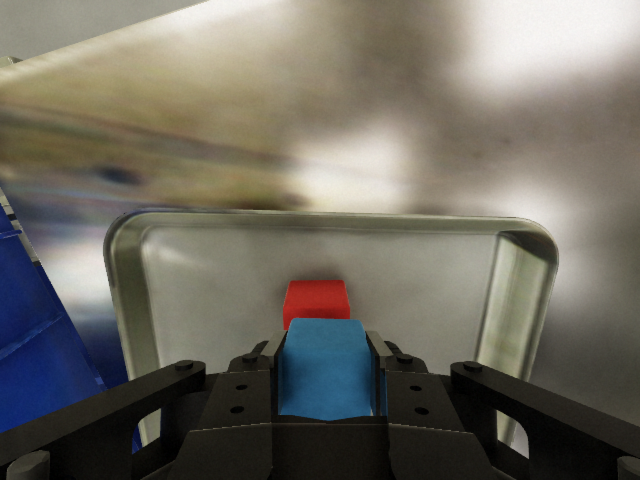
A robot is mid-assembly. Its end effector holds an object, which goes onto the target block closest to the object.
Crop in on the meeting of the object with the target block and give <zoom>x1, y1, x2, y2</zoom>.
<zoom>240, 250, 470, 480</zoom>
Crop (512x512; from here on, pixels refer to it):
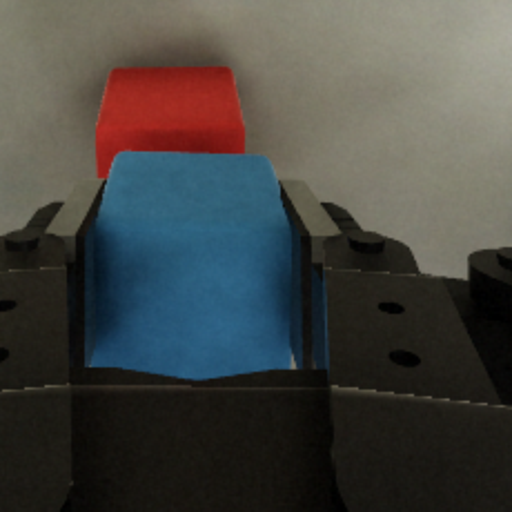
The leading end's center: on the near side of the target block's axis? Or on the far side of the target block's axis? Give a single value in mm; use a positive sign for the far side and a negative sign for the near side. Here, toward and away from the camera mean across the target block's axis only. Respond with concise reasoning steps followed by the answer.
Leading end at (190, 232), target block at (171, 201)
Gap along the axis ≈ 13.4 mm
Pushed straight on, it lands at (189, 195)
Its miss has a component of 5.7 px to the near side
Scale that way ≈ 3.57 px/mm
Offset = 5.7 / 3.57 = 1.6 mm
Answer: -1.6
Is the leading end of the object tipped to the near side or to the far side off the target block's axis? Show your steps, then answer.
Leading end at (190, 232)
30 mm back along its center line: (191, 318)
If it were straight, that would be at (193, 344)
The difference has a component of 24.2 px to the near side
At about 4.6 px/mm, that's 24.2 / 4.6 = 5.3 mm
Its back end leans asin(5.3 / 30) = 10° that way, so its leading end points to the far side
Answer: far side
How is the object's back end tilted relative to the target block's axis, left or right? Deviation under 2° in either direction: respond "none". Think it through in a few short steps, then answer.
Leading end at (190, 232)
30 mm back along its center line: (191, 318)
If it were straight, that would be at (193, 344)
The difference has a component of 2.5 px left
At about 5.69 px/mm, that's 2.5 / 5.69 = 0.4 mm
Its back end leans asin(0.4 / 30) = 1° that way, so its leading end points right
Answer: none
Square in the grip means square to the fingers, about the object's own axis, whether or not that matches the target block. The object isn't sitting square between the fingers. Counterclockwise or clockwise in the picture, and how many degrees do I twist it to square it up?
Counterclockwise, 2°
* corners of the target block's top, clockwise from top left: (94, 130), (244, 128), (242, 267), (102, 269)
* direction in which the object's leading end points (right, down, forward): [0.01, -0.10, 0.99]
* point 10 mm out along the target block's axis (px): (170, 228)
